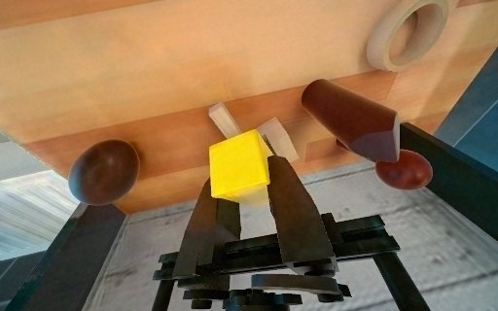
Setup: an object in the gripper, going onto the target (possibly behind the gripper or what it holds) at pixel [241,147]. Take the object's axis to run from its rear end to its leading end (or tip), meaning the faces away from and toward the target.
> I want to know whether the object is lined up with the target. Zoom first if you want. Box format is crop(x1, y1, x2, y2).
crop(140, 80, 290, 230)
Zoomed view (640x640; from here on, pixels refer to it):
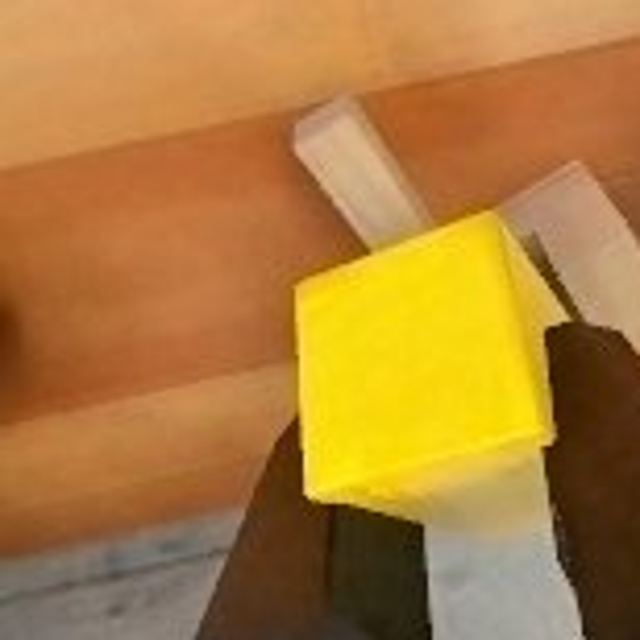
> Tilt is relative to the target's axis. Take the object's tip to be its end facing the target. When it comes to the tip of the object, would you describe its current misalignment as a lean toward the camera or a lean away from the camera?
Toward
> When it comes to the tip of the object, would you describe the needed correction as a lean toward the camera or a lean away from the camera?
Away
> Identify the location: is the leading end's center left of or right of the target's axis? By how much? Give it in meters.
0.005 m right
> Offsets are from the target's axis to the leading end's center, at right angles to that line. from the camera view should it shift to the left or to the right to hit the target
to the left
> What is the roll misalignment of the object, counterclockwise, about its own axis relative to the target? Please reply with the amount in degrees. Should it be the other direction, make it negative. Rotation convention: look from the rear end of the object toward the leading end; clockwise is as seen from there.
0
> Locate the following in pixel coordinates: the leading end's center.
[474, 327]
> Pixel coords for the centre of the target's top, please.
[432, 288]
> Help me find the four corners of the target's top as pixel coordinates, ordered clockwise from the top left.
[290, 151], [352, 114], [533, 385], [487, 407]
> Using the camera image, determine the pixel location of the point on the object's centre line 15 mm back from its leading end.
[490, 412]
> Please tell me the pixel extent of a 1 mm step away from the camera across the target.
4.4
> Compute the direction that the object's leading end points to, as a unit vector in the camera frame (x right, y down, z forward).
[-0.15, -0.88, 0.45]
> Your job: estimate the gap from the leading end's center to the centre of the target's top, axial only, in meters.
0.013
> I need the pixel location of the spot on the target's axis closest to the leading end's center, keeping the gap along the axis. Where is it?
[443, 335]
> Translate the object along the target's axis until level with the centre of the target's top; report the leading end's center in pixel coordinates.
[461, 280]
